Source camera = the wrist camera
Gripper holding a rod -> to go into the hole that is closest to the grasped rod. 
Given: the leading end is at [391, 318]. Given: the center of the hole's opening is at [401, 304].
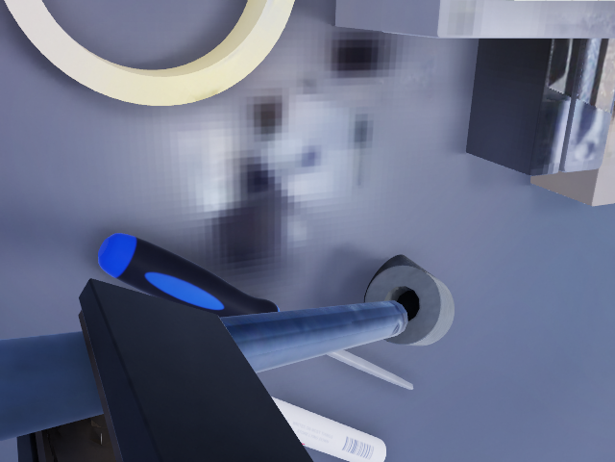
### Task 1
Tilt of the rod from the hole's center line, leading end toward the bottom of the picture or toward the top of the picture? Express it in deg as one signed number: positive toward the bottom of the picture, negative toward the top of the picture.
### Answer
-7

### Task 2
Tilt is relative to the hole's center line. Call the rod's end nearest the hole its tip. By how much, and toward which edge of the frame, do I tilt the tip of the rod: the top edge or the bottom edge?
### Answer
7° toward the bottom edge

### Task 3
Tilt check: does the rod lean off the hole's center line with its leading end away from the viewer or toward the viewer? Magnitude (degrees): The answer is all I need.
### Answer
Toward, 1°

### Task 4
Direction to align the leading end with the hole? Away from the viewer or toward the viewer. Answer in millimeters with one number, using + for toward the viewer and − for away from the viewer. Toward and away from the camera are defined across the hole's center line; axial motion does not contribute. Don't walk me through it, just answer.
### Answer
-3.3

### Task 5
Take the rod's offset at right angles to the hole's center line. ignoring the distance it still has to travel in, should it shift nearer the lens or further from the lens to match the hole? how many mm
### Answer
further from the lens, 3.3 mm

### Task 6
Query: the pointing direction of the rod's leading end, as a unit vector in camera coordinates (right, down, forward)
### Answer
[0.45, 0.07, 0.89]

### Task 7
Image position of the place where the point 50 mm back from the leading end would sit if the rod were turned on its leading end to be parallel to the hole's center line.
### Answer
[346, 308]

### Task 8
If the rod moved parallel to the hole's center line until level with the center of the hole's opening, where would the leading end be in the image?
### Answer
[405, 321]
